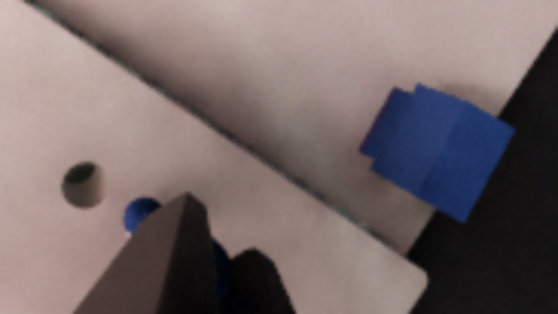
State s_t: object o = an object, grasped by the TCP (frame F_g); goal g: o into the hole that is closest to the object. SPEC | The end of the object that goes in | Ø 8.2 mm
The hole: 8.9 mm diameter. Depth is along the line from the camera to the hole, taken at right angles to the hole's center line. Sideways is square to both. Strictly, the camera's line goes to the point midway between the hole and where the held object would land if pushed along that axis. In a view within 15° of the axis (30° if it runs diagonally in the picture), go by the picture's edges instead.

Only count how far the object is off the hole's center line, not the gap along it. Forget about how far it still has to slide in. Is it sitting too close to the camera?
No
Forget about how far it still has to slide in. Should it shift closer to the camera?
Yes
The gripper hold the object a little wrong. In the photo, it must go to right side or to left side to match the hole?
Left side
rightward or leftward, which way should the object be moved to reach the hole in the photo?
leftward
